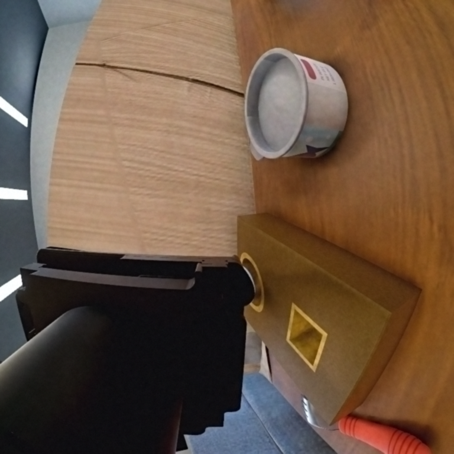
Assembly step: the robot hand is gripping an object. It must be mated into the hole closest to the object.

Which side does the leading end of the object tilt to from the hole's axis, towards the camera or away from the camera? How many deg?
Away, 20°
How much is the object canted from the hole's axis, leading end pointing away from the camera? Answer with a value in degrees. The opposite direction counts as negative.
20
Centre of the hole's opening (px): (251, 282)
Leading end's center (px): (242, 283)
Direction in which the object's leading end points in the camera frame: [0.78, -0.04, 0.63]
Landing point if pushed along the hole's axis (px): (250, 281)
